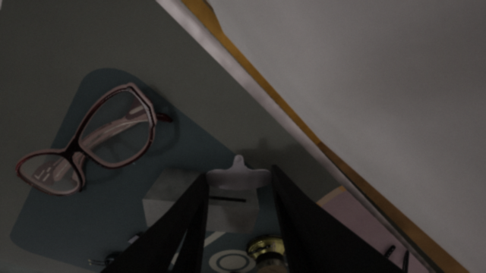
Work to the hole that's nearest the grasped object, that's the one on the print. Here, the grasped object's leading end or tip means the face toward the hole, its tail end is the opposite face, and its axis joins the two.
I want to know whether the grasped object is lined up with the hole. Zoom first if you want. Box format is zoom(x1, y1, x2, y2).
zoom(140, 80, 330, 270)
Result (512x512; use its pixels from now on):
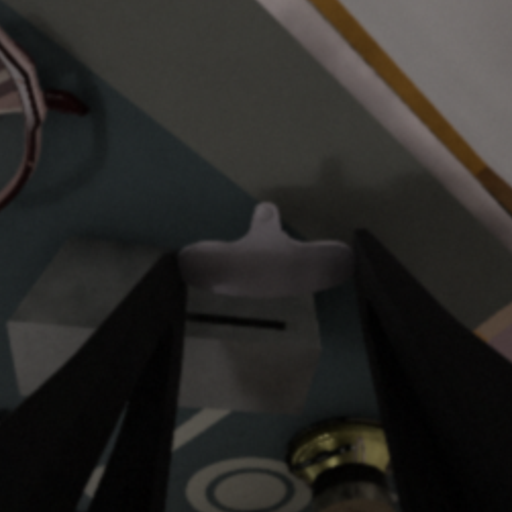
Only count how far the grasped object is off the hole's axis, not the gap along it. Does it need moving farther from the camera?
Yes.
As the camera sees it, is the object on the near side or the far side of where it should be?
the near side
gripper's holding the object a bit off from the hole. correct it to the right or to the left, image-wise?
to the left
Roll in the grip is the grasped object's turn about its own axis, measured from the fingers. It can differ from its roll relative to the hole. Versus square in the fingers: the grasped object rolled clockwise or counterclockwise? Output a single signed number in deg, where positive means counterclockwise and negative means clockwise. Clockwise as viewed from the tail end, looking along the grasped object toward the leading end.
0
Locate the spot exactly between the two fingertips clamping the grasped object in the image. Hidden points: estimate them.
[266, 256]
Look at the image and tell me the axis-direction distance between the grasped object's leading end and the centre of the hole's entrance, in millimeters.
20.3 mm
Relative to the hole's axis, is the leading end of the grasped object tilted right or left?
Right
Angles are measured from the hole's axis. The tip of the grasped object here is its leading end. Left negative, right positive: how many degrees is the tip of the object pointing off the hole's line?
9°
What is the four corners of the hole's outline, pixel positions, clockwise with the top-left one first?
[132, 307], [285, 321], [285, 330], [128, 315]
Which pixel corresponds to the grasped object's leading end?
[265, 295]
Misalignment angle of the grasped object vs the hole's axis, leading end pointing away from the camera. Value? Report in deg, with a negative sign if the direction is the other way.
0
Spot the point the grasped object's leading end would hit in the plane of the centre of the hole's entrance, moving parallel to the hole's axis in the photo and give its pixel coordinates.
[254, 349]
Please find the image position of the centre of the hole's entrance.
[209, 318]
